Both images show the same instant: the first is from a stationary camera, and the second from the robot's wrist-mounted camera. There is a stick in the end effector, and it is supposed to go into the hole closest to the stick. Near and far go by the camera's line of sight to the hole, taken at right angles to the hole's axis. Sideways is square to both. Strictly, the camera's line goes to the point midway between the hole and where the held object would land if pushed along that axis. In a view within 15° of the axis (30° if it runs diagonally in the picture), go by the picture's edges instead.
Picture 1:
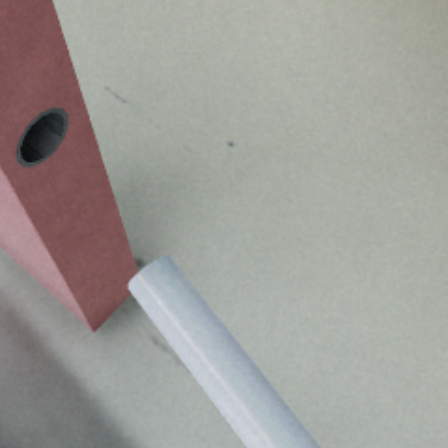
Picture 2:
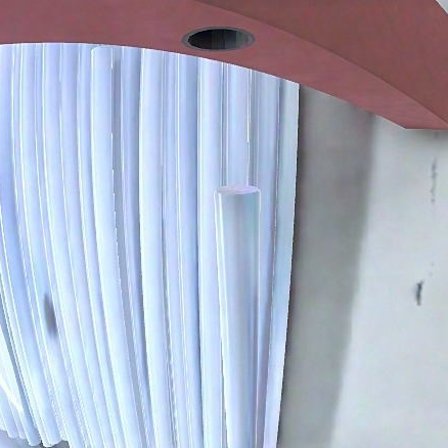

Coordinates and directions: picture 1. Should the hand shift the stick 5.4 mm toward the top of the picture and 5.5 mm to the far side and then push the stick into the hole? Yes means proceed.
No. That move goes the wrong way. Tilt the stick's rear end 13° toward the top of the picture and 7° to the near side, pivoting on its leading end. Move the stick 5.4 mm toward the top of the picture and 5.5 mm to the near side. Then slide it straight in.
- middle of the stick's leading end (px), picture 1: (148, 270)
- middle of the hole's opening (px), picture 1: (42, 137)
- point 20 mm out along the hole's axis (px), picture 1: (137, 213)
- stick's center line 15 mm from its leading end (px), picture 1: (213, 355)
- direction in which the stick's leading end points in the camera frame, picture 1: [-0.58, -0.75, 0.32]
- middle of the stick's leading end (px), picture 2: (237, 189)
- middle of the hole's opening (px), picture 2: (218, 39)
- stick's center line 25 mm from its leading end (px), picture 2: (239, 312)
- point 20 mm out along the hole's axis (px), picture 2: (220, 158)
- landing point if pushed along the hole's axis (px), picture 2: (234, 55)
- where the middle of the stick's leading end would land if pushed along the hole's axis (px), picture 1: (35, 176)
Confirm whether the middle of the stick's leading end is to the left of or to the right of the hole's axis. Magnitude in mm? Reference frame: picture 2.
2.5 mm right
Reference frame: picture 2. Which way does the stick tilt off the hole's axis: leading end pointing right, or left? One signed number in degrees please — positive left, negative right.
1
